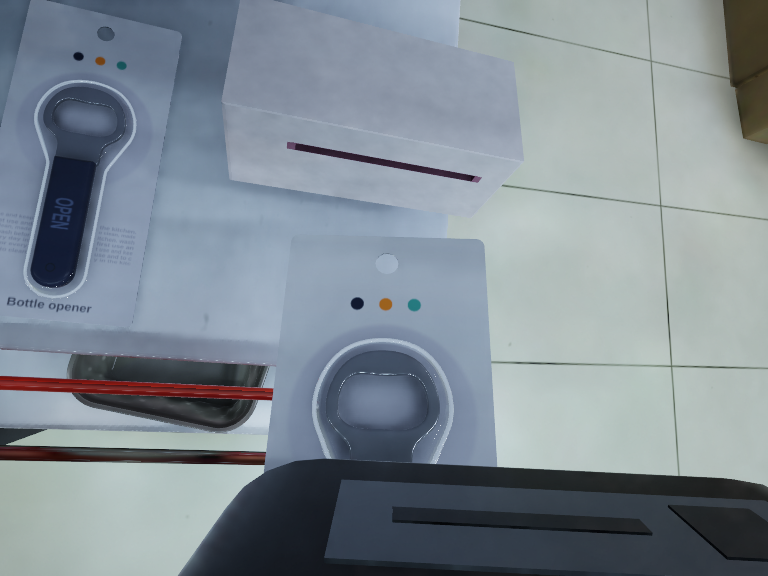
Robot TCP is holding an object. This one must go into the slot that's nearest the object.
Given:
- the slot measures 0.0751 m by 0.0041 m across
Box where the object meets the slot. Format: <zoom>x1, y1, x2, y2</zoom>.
<zoom>200, 106, 670, 576</zoom>
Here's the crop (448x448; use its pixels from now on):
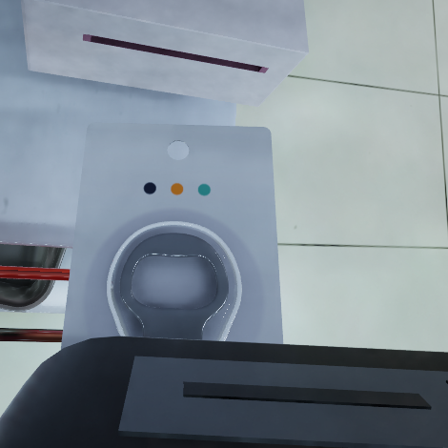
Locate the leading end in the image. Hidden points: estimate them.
(179, 124)
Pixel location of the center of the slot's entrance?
(179, 54)
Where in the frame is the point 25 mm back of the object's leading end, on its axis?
(177, 184)
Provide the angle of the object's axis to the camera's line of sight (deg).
62
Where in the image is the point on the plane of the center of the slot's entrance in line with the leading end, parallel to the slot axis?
(180, 51)
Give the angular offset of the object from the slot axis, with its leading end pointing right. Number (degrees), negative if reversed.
0
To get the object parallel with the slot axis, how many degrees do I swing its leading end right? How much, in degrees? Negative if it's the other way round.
0
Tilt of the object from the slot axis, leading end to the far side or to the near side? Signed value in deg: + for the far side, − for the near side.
2
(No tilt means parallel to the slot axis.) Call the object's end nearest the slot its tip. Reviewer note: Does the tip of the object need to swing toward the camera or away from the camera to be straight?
The tip needs to swing 2° toward the camera.
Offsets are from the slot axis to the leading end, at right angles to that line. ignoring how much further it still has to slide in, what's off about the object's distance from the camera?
it's too close
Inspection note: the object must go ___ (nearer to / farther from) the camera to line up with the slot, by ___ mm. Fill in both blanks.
Farther from, 2.5 mm
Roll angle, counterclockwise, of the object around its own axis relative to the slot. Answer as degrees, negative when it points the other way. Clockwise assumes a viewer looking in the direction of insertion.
15
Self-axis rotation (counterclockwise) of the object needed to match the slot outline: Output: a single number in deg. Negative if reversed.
-15
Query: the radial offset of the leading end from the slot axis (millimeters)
2.6
